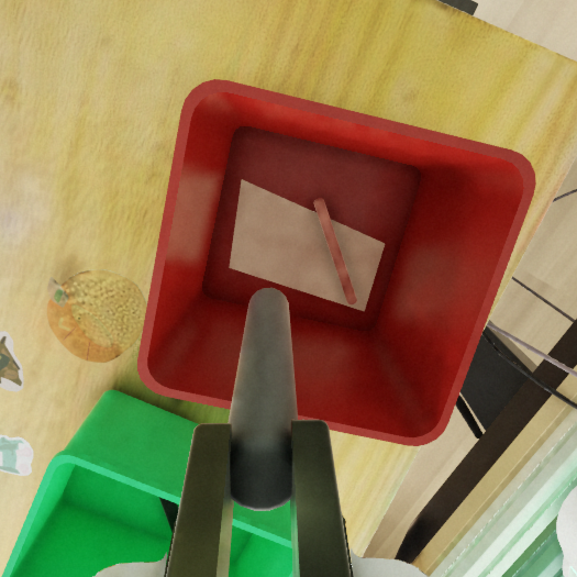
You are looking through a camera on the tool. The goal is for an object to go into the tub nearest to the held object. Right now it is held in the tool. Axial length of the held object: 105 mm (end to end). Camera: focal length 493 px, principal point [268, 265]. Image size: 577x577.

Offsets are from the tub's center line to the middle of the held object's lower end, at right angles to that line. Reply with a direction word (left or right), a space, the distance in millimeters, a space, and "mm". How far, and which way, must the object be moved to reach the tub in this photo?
right 23.9 mm
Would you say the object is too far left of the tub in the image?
Yes
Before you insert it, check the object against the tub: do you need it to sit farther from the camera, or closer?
Closer
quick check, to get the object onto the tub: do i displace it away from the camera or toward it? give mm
toward the camera, 5.8 mm
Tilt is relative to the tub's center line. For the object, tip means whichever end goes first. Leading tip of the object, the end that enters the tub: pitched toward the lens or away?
Away
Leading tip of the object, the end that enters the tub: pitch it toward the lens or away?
Toward the lens
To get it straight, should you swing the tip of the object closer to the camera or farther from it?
closer
